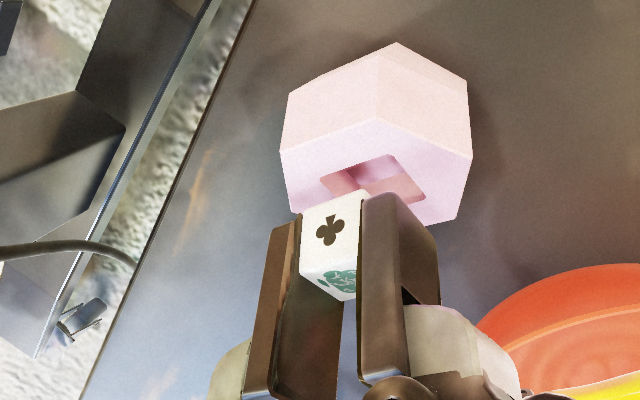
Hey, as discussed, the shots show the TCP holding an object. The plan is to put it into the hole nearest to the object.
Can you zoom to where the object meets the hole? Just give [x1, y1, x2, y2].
[170, 60, 450, 340]
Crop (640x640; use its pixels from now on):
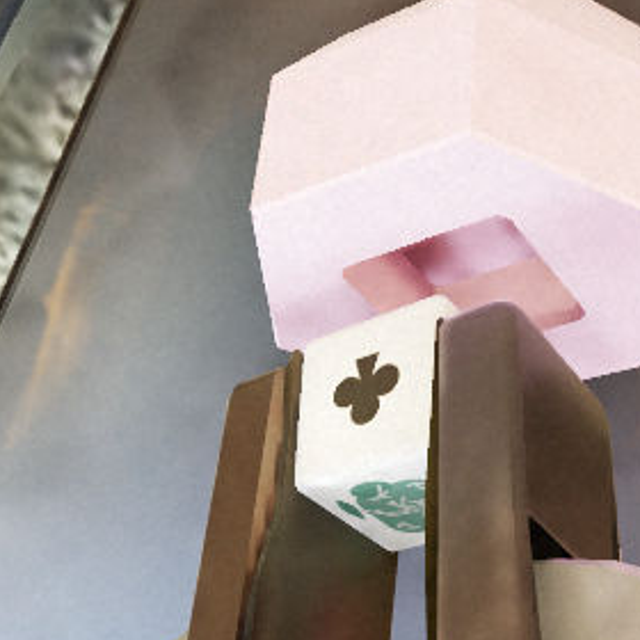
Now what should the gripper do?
Shift the object 4 mm to the right and 2 mm nearer to the camera. Then push it straight in.
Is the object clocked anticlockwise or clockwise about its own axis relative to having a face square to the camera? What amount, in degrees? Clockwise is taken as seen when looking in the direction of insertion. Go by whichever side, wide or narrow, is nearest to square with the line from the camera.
33 deg anticlockwise
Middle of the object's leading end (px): (416,355)
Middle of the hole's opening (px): (464,294)
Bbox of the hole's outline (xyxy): [332, 212, 592, 362]
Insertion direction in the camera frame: [0.09, -0.83, 0.55]
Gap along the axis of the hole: 6 mm
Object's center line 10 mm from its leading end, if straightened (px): (410,447)
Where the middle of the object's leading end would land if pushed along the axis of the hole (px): (419,302)
